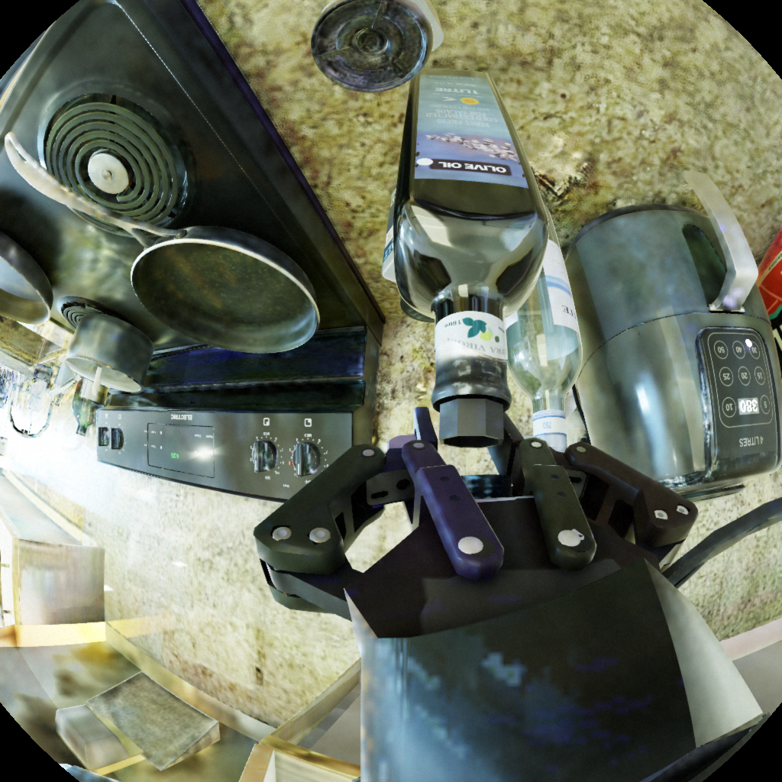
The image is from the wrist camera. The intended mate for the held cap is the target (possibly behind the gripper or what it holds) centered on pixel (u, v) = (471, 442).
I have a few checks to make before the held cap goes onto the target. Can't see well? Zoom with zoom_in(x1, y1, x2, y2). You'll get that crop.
zoom_in(400, 380, 540, 520)
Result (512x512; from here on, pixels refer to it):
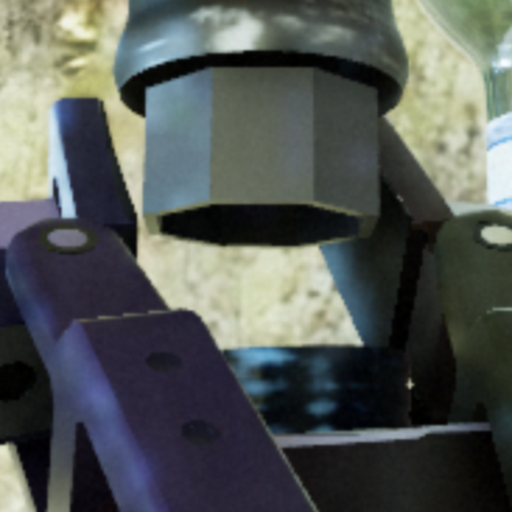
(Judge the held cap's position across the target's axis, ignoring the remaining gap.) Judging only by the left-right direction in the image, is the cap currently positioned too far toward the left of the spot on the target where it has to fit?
No
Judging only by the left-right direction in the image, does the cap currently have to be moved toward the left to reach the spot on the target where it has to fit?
Yes
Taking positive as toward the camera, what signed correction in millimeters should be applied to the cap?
+5.3 mm
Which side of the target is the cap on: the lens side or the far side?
the far side
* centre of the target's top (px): [259, 226]
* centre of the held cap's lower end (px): [263, 363]
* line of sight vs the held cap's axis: 84°
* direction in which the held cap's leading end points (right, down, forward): [0.02, -0.93, 0.36]
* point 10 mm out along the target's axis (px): [257, 317]
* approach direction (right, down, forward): [0.08, -0.94, 0.34]
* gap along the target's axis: 14.5 mm
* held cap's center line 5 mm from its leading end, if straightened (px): [261, 408]
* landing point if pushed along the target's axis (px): [266, 236]
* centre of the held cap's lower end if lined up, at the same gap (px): [256, 358]
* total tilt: 4°
